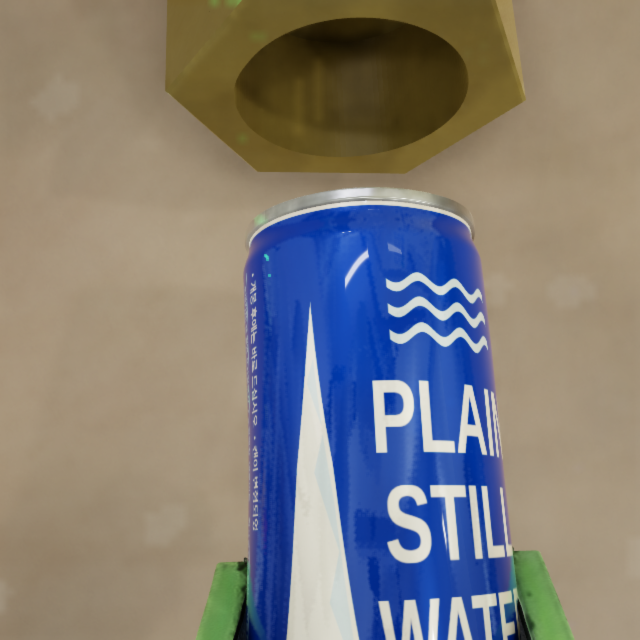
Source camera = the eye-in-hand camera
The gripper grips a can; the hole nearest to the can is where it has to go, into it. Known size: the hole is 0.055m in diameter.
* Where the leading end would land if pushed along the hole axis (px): [350, 107]

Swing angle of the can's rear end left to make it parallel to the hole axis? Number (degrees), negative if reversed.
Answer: -0.4
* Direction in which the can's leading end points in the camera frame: [-0.03, -0.96, 0.29]
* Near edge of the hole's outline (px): [345, 18]
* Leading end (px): [358, 235]
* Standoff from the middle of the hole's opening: 33.5 mm
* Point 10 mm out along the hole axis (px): [353, 135]
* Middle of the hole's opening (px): [350, 97]

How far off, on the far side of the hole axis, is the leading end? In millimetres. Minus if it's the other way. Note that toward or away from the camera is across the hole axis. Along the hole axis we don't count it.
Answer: +3.8

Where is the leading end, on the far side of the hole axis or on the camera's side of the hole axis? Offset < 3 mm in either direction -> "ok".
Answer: Far side
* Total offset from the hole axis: 3.8 mm
